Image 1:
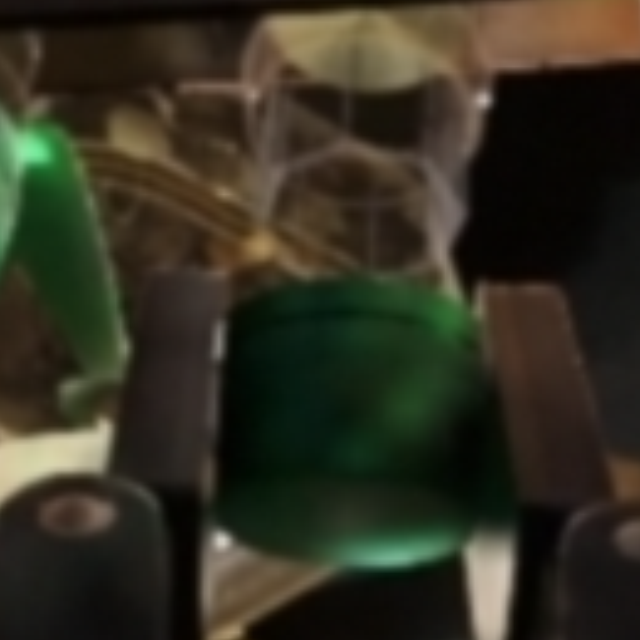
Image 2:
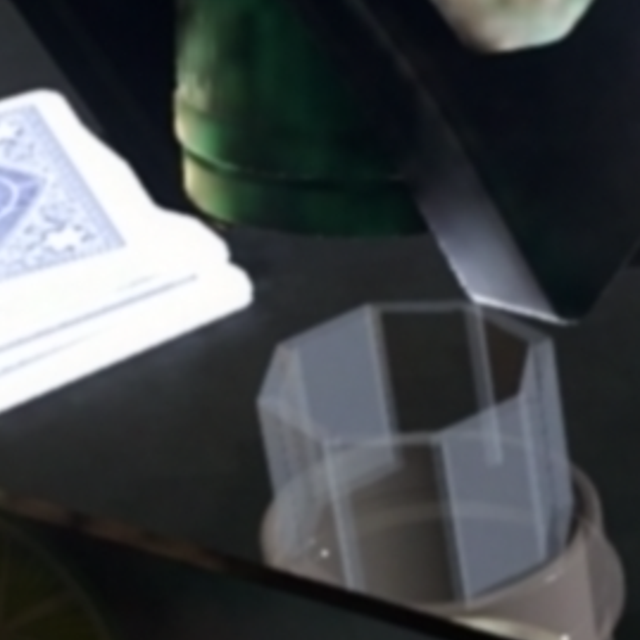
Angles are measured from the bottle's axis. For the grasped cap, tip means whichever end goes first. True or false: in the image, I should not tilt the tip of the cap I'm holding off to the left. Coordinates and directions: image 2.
True

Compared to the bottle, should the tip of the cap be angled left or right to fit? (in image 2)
Right.

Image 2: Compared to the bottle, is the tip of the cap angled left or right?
Left.

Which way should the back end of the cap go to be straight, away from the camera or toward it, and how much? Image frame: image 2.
Toward the camera, 9.4 degrees.
